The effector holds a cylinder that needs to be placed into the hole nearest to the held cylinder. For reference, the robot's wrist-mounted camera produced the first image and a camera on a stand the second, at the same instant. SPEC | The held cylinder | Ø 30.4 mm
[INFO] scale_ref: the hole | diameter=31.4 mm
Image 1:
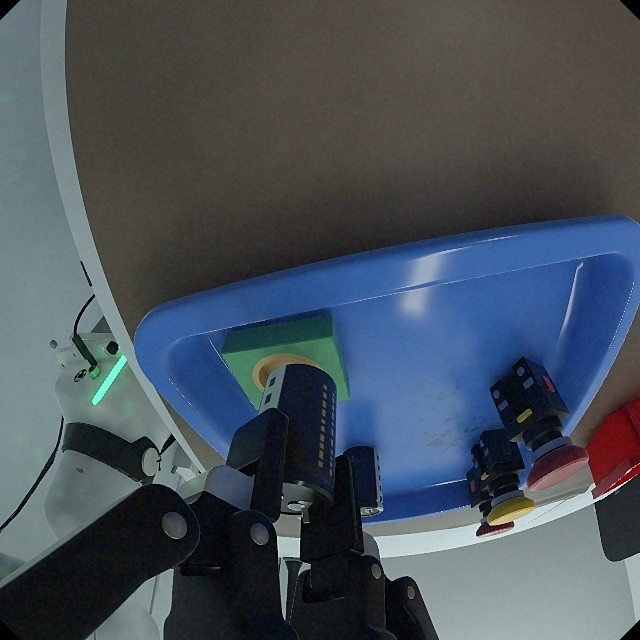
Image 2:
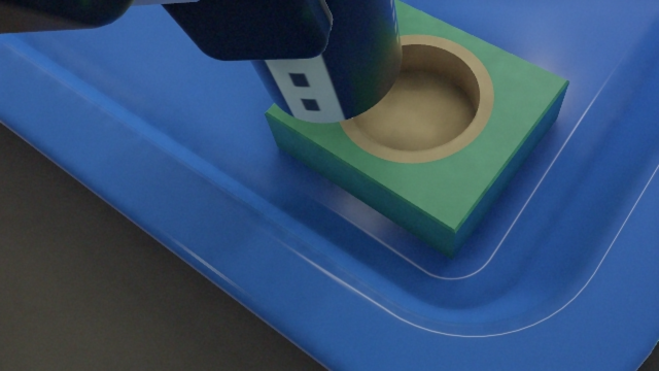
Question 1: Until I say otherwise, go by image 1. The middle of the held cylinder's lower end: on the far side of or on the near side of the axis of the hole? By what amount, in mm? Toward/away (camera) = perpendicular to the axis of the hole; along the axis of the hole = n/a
near side, 16.4 mm
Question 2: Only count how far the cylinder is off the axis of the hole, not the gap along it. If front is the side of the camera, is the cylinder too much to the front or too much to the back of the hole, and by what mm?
Too much to the front, 16.4 mm.
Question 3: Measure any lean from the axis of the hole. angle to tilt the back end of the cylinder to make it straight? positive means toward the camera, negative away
-6°
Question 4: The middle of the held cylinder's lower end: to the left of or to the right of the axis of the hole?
right
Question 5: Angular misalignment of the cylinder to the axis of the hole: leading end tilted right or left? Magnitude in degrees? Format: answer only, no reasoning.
right, 3 deg
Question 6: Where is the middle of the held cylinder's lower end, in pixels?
[301, 388]
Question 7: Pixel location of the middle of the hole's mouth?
[289, 379]
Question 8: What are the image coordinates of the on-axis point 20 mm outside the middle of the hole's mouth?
[285, 412]
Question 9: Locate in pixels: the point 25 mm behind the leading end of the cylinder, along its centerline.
[294, 436]
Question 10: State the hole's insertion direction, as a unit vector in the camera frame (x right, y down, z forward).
[0.02, -0.62, 0.78]
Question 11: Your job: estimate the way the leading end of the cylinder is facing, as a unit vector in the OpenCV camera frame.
[0.06, -0.53, 0.85]
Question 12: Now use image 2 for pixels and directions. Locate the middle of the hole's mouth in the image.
[412, 95]
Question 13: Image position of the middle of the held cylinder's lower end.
[331, 62]
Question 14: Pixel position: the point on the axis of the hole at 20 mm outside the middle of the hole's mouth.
[411, 38]
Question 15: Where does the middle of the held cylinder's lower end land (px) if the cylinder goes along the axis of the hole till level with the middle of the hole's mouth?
[341, 110]
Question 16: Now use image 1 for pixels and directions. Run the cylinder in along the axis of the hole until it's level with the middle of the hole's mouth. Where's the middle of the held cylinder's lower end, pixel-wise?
[303, 359]
